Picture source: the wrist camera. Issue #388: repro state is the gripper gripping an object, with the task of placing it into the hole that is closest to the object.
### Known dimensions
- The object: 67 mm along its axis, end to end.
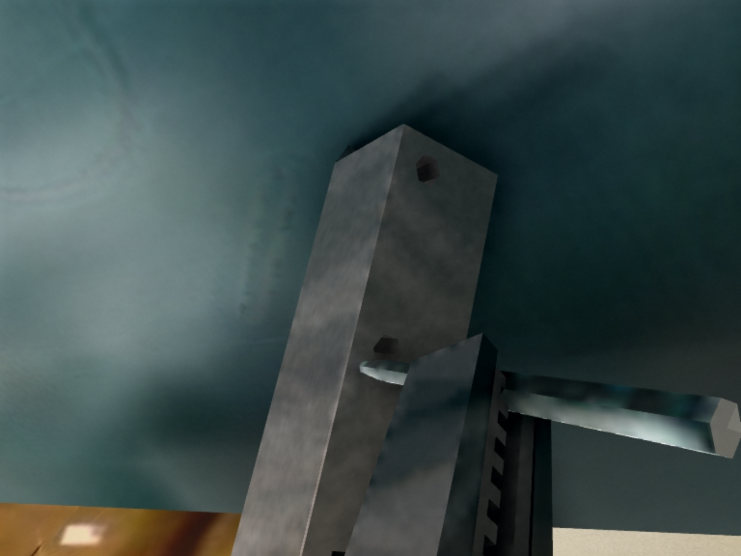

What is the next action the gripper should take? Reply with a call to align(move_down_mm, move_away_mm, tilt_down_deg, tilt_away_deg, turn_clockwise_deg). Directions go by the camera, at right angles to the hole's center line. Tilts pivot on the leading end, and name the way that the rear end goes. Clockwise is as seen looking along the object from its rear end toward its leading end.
align(-3.8, 6.1, 0, 0, 0)
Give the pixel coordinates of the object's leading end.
[364, 367]
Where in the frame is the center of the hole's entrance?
[387, 351]
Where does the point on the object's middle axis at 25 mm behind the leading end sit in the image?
[441, 379]
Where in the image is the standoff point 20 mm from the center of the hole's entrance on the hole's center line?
[447, 357]
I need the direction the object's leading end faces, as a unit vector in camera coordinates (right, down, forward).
[-0.51, 0.07, 0.86]
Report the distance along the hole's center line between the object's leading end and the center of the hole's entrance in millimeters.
1.6 mm
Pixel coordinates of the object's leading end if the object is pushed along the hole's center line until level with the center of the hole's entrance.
[360, 366]
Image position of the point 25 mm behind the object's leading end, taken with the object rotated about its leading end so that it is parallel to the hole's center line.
[440, 380]
